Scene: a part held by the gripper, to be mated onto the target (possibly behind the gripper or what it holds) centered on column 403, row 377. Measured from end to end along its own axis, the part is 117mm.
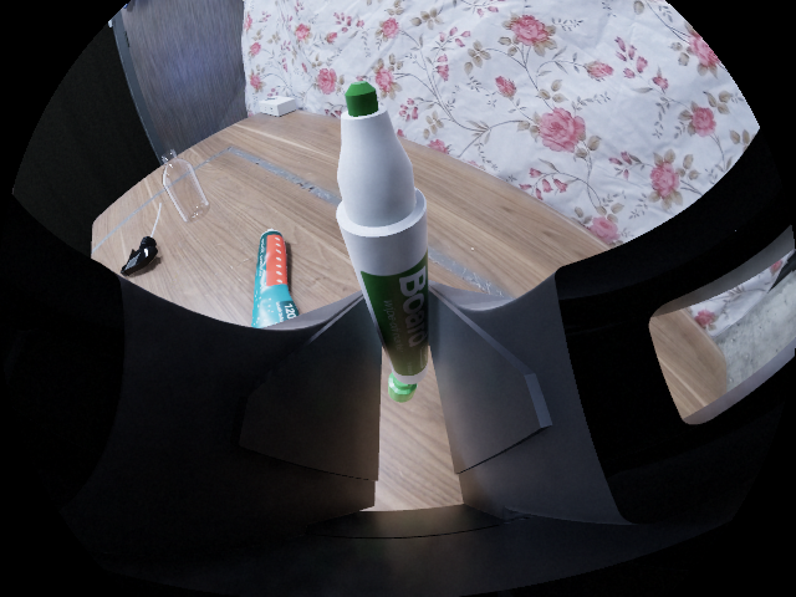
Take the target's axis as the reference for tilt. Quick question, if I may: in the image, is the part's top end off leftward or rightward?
It is off 8° leftward.
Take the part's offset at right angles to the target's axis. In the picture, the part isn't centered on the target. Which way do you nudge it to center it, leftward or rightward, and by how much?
Leftward, 2.1 mm
